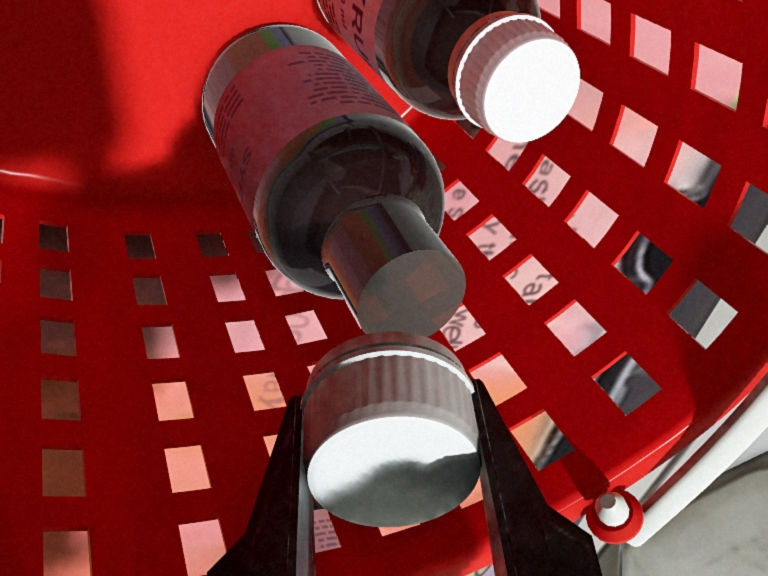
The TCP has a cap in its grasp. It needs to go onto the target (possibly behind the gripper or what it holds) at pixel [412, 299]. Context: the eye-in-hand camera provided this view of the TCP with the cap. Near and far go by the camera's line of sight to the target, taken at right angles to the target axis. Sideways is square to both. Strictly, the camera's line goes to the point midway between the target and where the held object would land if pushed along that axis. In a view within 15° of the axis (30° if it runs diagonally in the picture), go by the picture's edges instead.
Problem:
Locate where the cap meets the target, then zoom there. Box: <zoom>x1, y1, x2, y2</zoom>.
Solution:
<zoom>150, 180, 510, 540</zoom>
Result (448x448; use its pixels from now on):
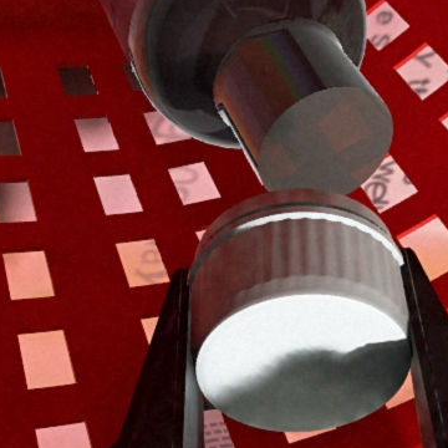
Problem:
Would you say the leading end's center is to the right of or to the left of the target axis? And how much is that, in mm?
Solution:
12.5 mm left
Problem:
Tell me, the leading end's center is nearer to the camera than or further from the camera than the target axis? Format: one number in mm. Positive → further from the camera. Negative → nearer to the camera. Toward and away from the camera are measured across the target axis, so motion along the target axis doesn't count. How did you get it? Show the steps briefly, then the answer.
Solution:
Leading end at (295, 261), target at (326, 148)
Gap along the axis ≈ 12.2 mm
Pushed straight on, it lands at (265, 208)
Its miss has a component of 19.2 px further from the camera
Scale that way ≈ 4.73 px/mm
Offset = 19.2 / 4.73 = 4.1 mm
Final answer: 4.1
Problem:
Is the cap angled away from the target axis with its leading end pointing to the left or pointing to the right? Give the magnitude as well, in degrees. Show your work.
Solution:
Leading end at (295, 261)
10 mm back along its center line: (299, 315)
If it were straight, that would be at (322, 311)
The difference has a component of 21.3 px to the left
At about 7.45 px/mm, that's 21.3 / 7.45 = 2.9 mm
Its rear end leans asin(2.9 / 10) = 17° that way, so its leading end points to the right
Final answer: 17° right
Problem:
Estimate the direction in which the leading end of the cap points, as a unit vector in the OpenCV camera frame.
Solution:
[-0.06, -0.62, 0.78]
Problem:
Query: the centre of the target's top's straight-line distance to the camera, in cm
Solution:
14.6 cm
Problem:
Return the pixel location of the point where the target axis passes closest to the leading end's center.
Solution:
(360, 199)
